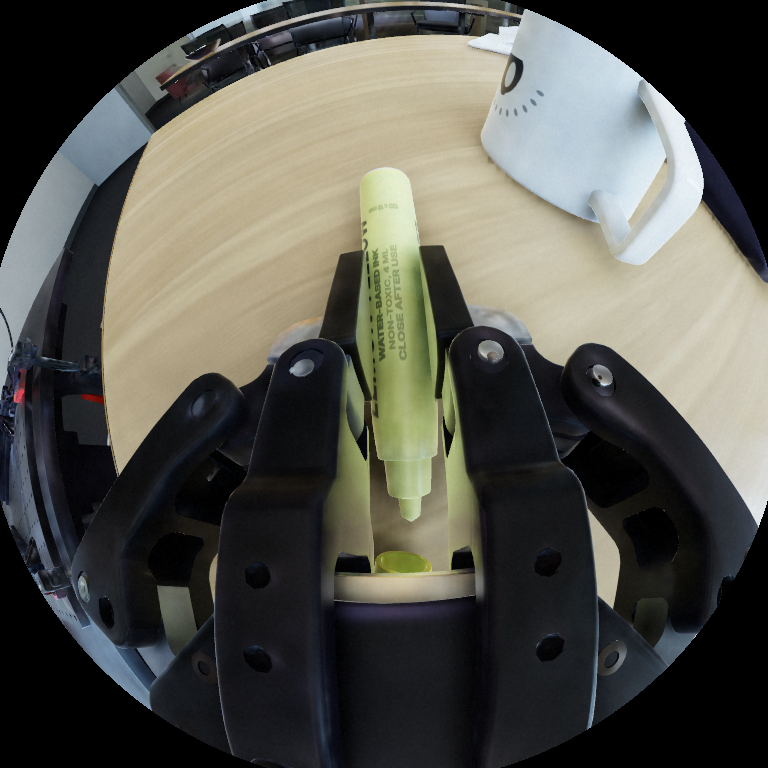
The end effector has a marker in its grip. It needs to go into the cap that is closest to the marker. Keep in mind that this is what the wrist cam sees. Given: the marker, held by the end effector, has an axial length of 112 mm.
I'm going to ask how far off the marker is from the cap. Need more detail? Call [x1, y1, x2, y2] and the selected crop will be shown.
[280, 410, 490, 620]
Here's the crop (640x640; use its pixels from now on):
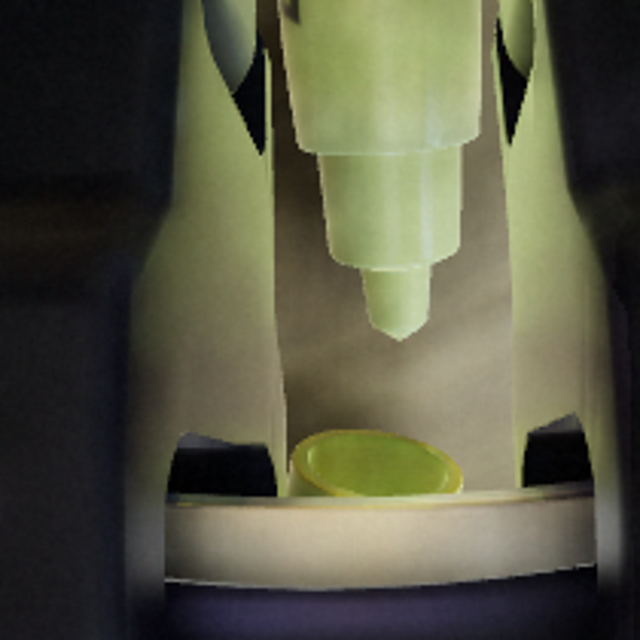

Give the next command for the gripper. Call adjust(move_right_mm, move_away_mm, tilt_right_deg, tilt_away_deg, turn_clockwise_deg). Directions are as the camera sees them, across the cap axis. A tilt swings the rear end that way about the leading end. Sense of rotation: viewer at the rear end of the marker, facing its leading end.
adjust(0.2, -3.2, 12, 4, 0)

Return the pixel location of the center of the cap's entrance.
(378, 464)

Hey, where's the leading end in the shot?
(399, 340)

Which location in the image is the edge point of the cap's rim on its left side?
(308, 452)

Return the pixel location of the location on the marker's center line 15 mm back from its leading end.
(391, 185)

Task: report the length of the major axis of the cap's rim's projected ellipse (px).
140 px

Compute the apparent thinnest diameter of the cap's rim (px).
61 px

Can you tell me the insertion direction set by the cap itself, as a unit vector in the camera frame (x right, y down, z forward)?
[-0.14, 0.98, -0.15]

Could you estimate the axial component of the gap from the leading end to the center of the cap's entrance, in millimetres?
11.7 mm

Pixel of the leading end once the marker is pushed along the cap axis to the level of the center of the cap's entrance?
(379, 449)

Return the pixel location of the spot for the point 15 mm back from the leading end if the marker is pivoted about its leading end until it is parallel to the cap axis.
(425, 184)

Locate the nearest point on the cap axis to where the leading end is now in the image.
(399, 352)

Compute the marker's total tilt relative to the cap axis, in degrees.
12°
